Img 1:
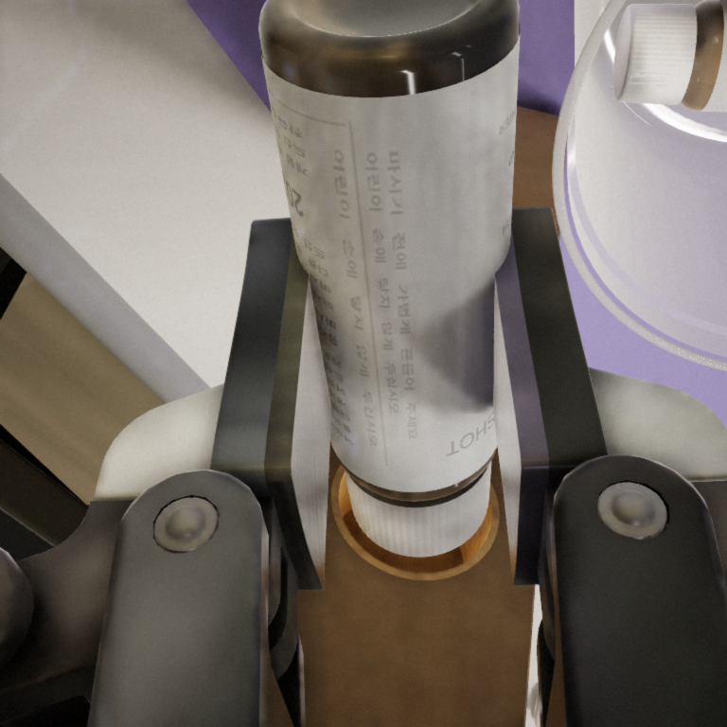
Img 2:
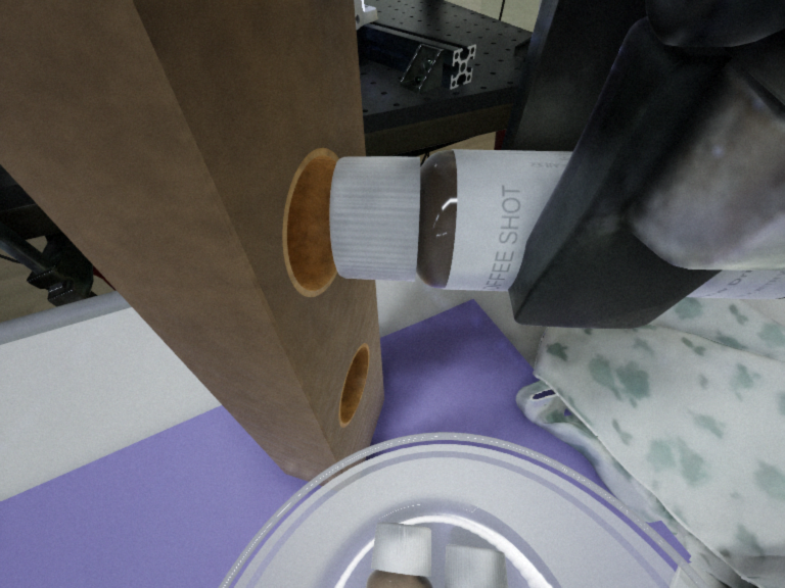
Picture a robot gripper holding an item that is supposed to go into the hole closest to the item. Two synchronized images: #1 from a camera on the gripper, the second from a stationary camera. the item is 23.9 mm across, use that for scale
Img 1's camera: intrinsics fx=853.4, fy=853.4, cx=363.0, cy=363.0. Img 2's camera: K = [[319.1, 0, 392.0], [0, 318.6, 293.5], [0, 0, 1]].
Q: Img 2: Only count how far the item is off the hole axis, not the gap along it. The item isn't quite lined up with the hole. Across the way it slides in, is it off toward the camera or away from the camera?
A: toward

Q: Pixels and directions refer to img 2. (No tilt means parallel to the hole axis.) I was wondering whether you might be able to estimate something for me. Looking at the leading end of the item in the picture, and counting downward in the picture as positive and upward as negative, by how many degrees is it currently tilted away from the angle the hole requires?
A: +7°

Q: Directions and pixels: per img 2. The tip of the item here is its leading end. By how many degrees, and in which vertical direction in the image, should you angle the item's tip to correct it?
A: 7° up

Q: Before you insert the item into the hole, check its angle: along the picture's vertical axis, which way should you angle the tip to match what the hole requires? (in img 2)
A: Up

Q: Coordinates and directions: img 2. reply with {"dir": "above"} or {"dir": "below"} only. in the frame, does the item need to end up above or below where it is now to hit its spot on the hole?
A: {"dir": "below"}

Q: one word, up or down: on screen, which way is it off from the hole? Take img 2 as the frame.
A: up

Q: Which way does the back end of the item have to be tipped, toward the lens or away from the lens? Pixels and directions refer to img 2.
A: Toward the lens

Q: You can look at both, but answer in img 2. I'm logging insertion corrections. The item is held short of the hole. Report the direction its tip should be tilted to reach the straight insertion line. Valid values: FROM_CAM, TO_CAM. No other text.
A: FROM_CAM

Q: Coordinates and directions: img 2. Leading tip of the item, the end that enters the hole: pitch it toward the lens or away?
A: Away
